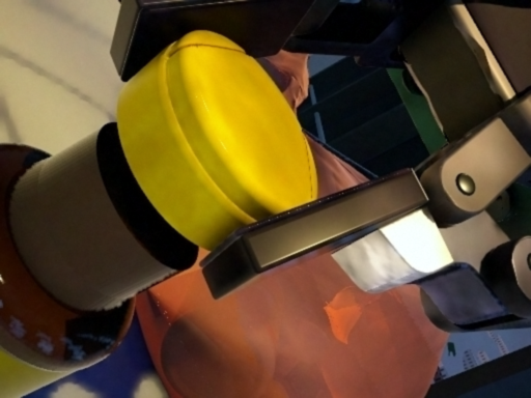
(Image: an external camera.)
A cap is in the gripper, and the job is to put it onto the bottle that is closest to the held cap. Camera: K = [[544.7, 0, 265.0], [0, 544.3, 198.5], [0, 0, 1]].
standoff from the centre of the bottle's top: 10.5 mm
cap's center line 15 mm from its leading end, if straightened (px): (263, 124)
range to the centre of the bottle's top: 10.9 cm
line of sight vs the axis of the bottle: 66°
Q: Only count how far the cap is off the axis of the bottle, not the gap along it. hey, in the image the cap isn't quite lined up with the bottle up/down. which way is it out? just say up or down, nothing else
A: up
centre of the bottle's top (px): (152, 195)
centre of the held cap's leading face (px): (196, 161)
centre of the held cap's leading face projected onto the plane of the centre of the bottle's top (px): (153, 185)
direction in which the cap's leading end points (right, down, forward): [-0.78, 0.43, 0.45]
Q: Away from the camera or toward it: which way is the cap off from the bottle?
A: away
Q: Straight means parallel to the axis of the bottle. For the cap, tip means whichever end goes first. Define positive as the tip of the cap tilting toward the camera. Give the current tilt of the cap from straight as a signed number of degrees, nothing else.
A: -13
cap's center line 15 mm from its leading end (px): (256, 123)
